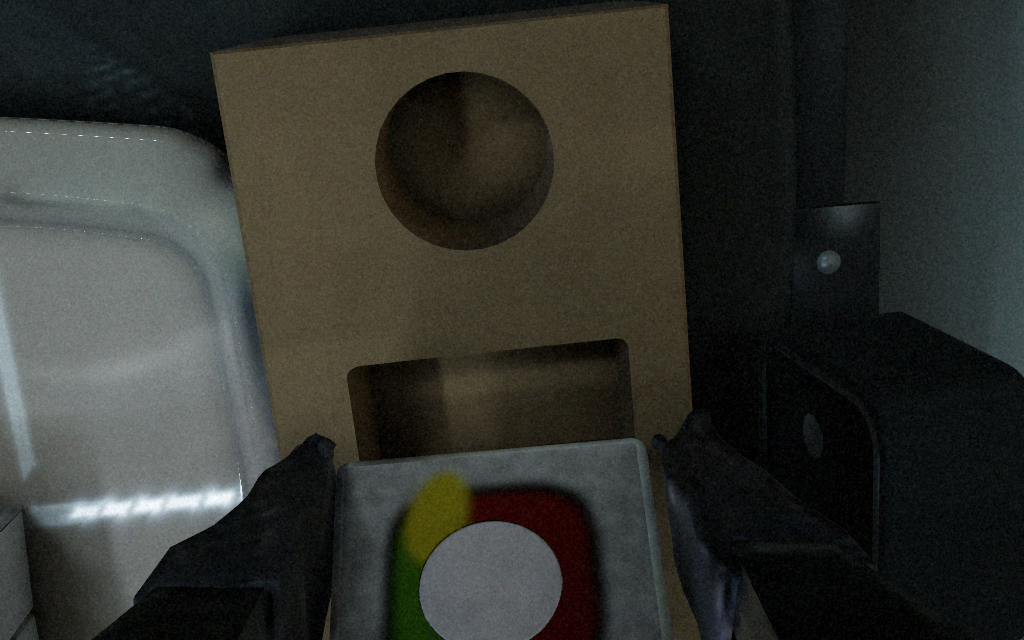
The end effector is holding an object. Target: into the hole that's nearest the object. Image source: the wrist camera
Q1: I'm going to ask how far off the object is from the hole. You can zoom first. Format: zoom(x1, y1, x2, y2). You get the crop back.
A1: zoom(200, 70, 770, 640)
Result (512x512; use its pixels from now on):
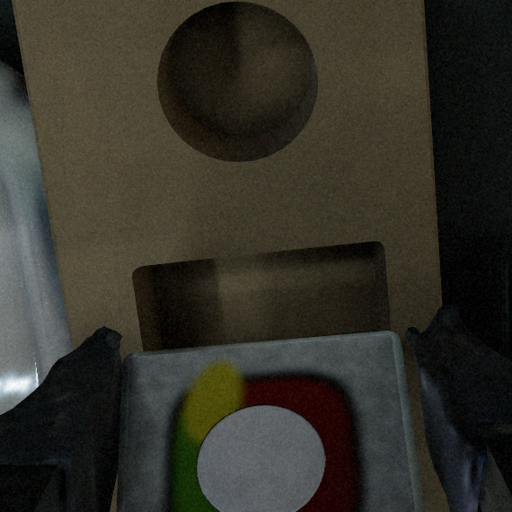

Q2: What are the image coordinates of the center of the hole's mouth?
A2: (265, 324)

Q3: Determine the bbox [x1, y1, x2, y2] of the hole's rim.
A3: [130, 240, 394, 405]

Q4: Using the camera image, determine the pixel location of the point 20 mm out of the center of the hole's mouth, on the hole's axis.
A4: (266, 377)

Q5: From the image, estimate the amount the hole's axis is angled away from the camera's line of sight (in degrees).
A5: 22

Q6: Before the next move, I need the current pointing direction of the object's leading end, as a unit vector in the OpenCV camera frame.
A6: [-0.04, -0.77, 0.64]

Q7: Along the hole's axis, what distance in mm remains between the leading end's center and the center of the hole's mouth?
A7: 20.6 mm

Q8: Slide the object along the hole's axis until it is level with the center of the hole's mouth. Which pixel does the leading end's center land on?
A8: (266, 323)

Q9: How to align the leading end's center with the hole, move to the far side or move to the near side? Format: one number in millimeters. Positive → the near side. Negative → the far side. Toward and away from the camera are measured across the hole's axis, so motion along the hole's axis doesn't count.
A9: -0.1

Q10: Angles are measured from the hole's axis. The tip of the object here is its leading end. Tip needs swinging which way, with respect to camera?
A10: Away from the camera.

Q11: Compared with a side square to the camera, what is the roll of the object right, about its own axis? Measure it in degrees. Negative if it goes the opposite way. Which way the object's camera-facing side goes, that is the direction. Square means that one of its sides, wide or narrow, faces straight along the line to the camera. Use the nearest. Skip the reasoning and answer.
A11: -4

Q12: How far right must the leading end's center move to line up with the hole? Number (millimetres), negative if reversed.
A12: -0.1

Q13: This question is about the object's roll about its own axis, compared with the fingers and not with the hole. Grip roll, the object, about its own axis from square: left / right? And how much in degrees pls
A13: 3° left
